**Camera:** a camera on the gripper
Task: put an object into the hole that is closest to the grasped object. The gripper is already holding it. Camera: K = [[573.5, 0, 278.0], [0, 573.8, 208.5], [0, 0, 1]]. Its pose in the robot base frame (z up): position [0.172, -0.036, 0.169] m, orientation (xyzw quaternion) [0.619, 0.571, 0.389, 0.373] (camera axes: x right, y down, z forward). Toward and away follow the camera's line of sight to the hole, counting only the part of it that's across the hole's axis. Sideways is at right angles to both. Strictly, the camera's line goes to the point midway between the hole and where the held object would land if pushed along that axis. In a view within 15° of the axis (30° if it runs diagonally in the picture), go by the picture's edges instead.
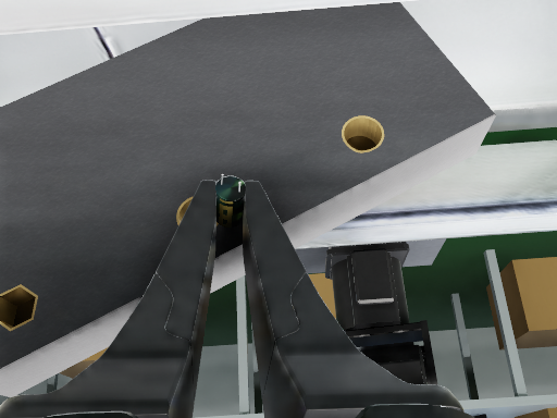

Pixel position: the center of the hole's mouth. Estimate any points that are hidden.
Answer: (198, 216)
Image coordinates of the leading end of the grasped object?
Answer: (229, 216)
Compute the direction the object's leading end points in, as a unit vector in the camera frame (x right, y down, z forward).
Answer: [-0.10, 0.57, 0.82]
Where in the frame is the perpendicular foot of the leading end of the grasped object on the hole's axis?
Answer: (195, 210)
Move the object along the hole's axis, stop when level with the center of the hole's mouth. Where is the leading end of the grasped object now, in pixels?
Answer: (231, 222)
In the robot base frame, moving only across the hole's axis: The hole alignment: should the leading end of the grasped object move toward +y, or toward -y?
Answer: -y
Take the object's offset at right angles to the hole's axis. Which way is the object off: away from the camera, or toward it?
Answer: toward
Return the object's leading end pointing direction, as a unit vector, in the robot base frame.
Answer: [0.97, -0.15, 0.17]
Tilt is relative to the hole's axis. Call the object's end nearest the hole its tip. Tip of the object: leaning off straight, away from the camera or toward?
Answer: Toward
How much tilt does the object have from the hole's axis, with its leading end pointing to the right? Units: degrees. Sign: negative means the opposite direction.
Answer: -11
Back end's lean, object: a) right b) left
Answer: a
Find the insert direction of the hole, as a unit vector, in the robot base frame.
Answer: [1.00, 0.00, 0.00]
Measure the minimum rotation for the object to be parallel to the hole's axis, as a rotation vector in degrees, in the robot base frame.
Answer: [0, 10, 9]
